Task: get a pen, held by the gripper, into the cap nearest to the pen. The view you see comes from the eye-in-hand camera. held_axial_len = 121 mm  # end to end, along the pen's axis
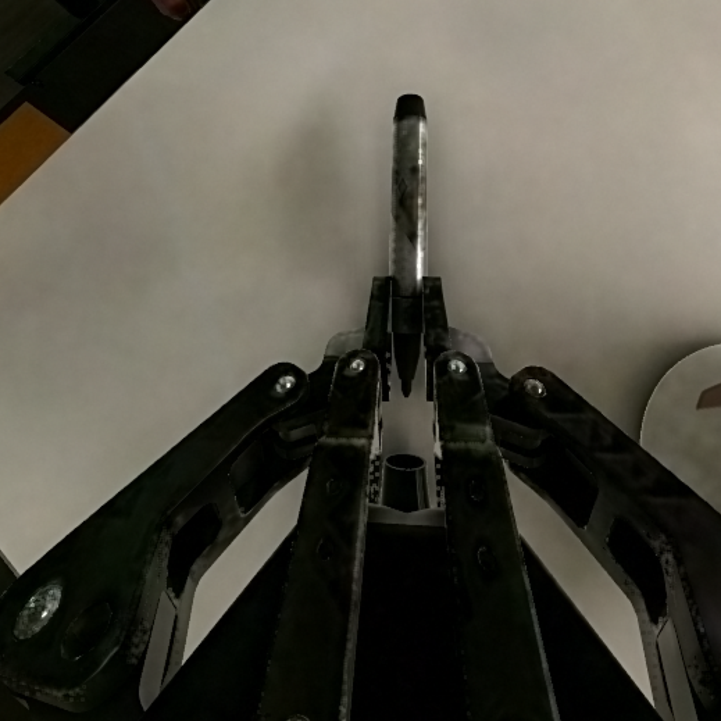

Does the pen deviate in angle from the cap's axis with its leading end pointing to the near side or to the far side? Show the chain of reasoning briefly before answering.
If it were straight, the pen would be seen about 79° from end-on
It's seen about 72° from end-on
Its back end leans 79 - 72 = 7° to the near side, so its leading end points to the far side
Final answer: Far side
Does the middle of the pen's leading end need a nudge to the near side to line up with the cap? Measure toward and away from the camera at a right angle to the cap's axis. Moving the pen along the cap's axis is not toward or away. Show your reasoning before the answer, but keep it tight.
Leading end at (406, 397), cap at (404, 461)
Gap along the axis ≈ 21.1 mm
Pushed straight in, it lands at (404, 466)
Its miss has a component of 5.0 px to the near side
Scale that way ≈ 1.1 px/mm
Offset = 5.0 / 1.1 = 4.5 mm
Final answer: No
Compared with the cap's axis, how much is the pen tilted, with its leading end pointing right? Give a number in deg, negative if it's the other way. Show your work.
Leading end at (406, 397)
50 mm back along its center line: (408, 260)
If it were straight, that would be at (409, 262)
The difference has a component of 1.0 px left
At about 2.43 px/mm, that's 1.0 / 2.43 = 0.4 mm
Its back end leans asin(0.4 / 50) = 0° that way
Final answer: 0
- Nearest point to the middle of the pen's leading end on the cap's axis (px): (406, 395)
